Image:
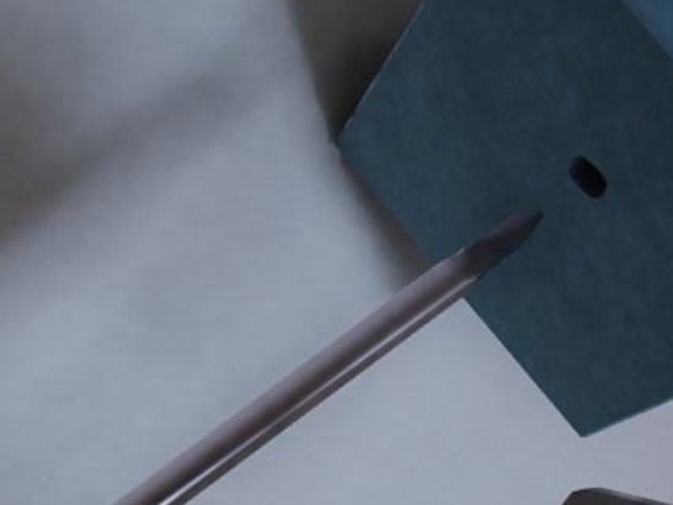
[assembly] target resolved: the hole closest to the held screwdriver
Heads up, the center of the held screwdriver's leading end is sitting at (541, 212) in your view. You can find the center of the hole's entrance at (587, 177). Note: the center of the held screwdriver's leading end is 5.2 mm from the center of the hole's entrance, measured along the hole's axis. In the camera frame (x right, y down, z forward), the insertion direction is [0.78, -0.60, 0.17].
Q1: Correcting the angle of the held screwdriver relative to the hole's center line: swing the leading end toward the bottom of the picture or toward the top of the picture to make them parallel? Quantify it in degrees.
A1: Up, 2°

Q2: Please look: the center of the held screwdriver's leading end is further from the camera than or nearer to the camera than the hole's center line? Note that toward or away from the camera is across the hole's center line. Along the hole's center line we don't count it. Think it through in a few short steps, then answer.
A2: Leading end at (541, 212), hole at (587, 177)
Gap along the axis ≈ 5.2 mm
Pushed straight in, it lands at (572, 188)
Its miss has a component of 18.9 px further from the camera
Scale that way ≈ 4.62 px/mm
Offset = 18.9 / 4.62 = 4.1 mm
Final answer: Further

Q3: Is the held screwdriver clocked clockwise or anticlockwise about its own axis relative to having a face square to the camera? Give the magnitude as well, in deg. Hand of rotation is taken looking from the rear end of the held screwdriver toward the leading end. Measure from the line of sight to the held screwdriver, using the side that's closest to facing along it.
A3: Anticlockwise, 4°

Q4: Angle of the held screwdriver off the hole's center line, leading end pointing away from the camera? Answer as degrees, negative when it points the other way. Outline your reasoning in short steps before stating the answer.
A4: If it were straight, the held screwdriver would be seen about 61° from end-on
It's seen about 63° from end-on
Its rear end leans 63 - 61 = 2° further from the camera, so its leading end points nearer to the camera
Final answer: -2
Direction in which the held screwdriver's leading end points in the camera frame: [0.80, -0.58, 0.14]
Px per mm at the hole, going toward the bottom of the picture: 8.4
